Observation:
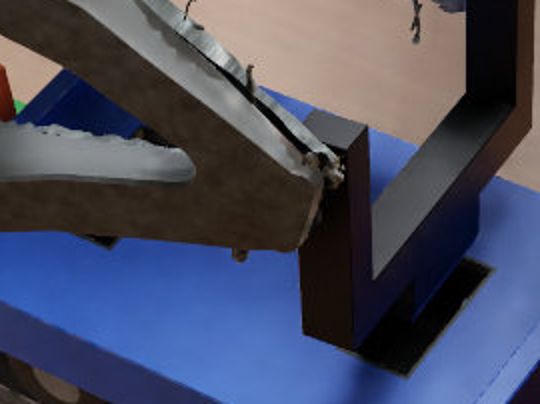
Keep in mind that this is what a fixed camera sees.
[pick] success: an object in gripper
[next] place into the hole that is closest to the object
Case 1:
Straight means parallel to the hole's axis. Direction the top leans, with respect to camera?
Away from the camera.
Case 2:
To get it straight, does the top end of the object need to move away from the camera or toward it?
Toward
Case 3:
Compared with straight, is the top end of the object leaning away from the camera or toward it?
Away
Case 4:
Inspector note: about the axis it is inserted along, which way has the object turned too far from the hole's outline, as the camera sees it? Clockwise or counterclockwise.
counterclockwise
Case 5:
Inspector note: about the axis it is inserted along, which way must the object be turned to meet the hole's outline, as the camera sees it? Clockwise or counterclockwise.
clockwise
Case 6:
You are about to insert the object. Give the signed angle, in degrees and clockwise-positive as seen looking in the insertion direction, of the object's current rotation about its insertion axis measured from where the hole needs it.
-5°
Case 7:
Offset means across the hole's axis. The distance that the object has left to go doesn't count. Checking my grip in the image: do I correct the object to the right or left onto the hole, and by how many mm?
Left, 1 mm
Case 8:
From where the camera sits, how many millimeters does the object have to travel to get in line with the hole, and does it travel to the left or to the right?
1 mm, to the left
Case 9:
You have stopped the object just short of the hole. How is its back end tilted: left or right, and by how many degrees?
Right, 4°
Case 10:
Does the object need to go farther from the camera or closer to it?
Closer to the camera, by 2 mm.
